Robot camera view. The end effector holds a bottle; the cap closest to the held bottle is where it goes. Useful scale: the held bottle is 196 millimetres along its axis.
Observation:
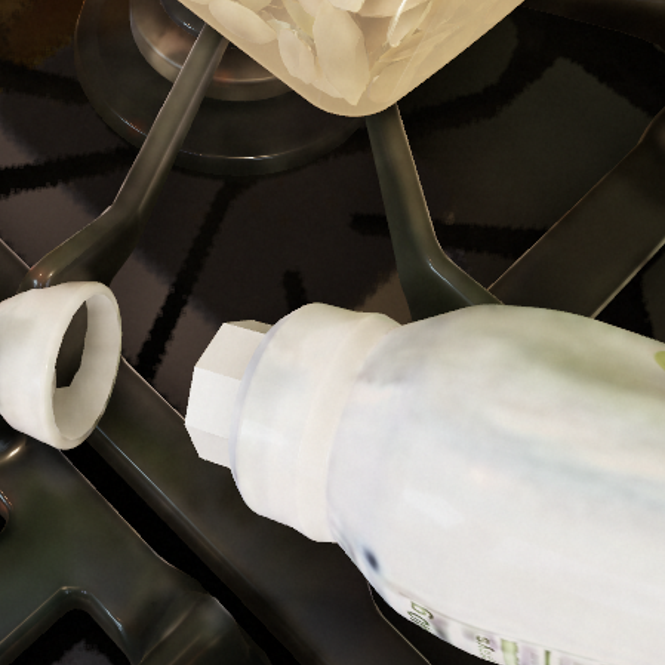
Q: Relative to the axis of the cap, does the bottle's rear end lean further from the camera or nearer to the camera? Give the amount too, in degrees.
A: Nearer, 12°
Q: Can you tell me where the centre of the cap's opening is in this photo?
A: (87, 366)
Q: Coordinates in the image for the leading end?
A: (225, 387)
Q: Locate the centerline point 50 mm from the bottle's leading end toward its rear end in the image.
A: (500, 473)
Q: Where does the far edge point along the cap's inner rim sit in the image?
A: (115, 372)
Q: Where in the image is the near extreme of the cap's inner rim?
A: (55, 360)
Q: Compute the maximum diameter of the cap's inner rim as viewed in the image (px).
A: 148 px
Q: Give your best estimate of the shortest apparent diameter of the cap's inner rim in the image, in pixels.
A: 60 px
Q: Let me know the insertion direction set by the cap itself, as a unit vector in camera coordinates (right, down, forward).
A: [-0.94, -0.17, 0.31]
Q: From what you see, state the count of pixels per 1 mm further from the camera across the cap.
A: 2.2
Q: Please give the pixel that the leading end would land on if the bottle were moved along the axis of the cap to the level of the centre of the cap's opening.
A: (89, 358)
